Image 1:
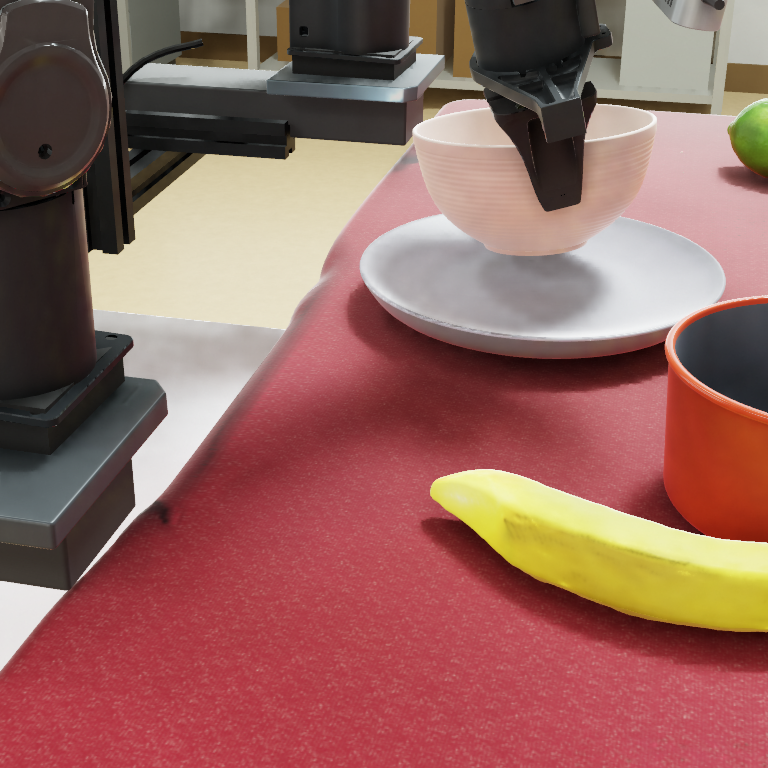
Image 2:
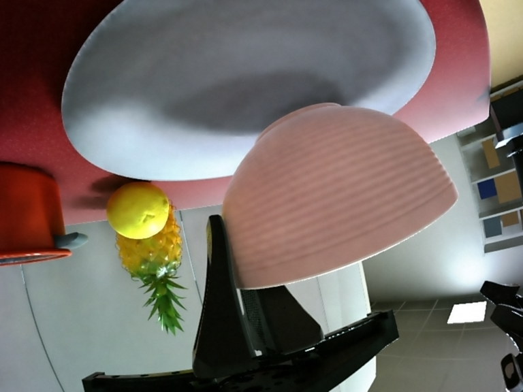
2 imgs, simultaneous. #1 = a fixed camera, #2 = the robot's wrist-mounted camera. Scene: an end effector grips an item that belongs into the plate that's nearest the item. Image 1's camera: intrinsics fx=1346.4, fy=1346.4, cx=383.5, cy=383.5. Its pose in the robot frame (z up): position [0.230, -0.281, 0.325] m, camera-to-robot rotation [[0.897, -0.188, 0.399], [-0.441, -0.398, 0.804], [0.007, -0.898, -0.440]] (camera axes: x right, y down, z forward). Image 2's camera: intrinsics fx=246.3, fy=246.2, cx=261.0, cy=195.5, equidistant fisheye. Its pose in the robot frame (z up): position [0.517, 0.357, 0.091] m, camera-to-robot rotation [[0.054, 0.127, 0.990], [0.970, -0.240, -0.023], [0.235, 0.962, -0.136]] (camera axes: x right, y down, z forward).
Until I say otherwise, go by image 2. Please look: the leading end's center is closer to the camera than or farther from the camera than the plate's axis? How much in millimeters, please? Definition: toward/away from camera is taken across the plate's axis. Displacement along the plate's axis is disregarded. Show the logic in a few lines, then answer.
Image 2: leading end at (299, 129), plate at (261, 125)
Image 1: leading end at (536, 243), plate at (540, 264)
Let g be the gap along the axis, d the offset away from image 2's camera, and s the offset to the right in image 2
s ≈ 22.1 mm
In image 2 it looks 8.9 mm out along the axis: 0.92 g + 0.4 d - 0.03 s = 8.9
In image 1 it looks -3.5 mm across the axis (right is positive): 0.76 d - 0.66 s = -3.5
Solving: g = 4.1 mm, d = 14.6 mm
Answer: Farther, 14.6 mm

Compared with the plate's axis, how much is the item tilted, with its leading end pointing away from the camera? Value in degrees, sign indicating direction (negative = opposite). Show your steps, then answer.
If it were straight, the item would be seen about 70° from end-on
It's seen about 70° from end-on
Its tail end leans 70 - 70 = 0°
Answer: 0

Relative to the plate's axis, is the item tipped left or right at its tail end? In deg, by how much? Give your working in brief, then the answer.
Leading end at (299, 129)
50 mm back along its center line: (331, 200)
If it were straight, that would be at (320, 203)
The difference has a component of 11.1 px right
At about 1.6 px/mm, that's 11.1 / 1.6 = 6.9 mm
Its tail end leans asin(6.9 / 50) = 8° that way, so its leading end points left
Answer: Right, 8 degrees

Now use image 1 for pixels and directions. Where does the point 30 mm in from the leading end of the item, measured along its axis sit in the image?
(534, 196)

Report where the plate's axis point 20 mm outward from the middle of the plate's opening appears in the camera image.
(542, 233)

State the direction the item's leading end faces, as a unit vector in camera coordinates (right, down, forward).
[0.08, 0.94, 0.34]

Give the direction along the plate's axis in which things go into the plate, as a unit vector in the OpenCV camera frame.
[-0.01, 0.90, 0.44]

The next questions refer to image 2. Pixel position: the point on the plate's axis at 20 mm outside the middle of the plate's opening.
(270, 155)

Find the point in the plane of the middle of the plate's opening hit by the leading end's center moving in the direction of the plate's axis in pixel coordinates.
(297, 124)

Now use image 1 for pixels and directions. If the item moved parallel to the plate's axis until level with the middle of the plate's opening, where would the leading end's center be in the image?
(535, 249)

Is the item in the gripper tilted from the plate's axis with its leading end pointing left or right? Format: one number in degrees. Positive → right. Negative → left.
+6

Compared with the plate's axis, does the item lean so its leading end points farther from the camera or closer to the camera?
Closer

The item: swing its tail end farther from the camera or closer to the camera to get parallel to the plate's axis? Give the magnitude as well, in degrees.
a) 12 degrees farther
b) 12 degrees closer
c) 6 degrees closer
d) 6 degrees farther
c
